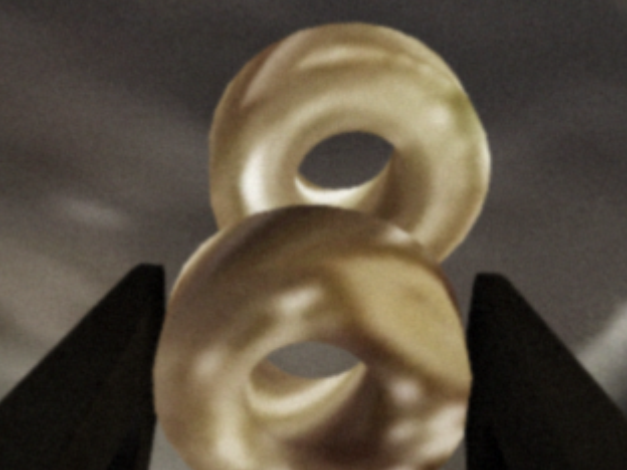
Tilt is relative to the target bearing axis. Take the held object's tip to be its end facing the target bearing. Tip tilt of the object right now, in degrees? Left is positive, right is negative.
-8°

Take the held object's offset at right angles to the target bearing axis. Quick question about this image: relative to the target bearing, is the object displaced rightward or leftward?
It's displaced leftward.

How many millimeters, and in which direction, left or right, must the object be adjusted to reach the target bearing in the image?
8.5 mm, right

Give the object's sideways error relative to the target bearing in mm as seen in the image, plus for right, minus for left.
-8.5 mm

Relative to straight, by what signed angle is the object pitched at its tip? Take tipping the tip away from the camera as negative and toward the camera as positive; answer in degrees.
-2°

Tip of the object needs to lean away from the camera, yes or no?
No

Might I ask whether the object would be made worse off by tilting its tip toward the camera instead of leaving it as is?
No
